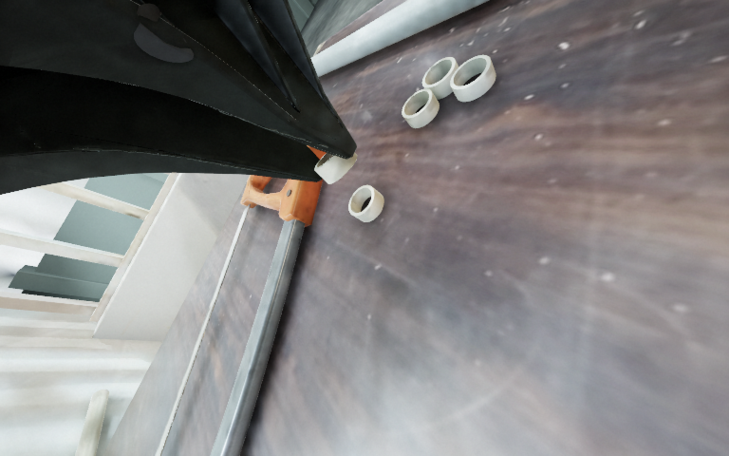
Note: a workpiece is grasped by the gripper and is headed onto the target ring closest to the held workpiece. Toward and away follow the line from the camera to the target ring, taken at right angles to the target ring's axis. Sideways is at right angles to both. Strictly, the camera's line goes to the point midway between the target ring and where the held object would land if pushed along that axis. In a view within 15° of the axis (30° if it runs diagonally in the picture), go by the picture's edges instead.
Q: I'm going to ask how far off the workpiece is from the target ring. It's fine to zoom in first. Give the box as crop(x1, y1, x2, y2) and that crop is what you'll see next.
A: crop(310, 140, 420, 250)
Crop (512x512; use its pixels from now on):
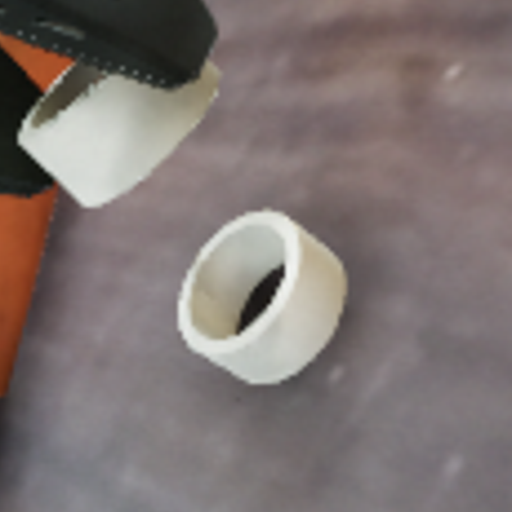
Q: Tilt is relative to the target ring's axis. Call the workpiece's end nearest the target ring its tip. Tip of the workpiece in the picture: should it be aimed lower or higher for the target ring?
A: higher
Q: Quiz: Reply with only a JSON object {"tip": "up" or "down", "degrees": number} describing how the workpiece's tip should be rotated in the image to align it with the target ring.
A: {"tip": "up", "degrees": 10}
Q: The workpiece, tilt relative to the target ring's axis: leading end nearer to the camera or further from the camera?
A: Nearer
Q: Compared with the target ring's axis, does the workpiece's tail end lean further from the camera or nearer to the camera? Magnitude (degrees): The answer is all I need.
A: Further, 15 degrees
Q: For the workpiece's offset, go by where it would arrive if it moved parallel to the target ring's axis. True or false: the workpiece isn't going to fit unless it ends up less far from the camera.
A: False
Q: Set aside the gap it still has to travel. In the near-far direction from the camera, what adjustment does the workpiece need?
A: Move it farther from the camera.
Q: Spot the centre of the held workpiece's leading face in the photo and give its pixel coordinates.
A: [150, 138]
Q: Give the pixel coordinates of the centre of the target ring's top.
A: [236, 281]
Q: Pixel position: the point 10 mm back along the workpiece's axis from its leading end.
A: [87, 71]
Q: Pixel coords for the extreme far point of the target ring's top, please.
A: [198, 252]
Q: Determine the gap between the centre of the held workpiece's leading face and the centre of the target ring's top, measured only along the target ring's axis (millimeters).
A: 25.1 mm
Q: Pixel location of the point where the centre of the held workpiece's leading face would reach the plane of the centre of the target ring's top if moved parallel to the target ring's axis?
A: [290, 243]
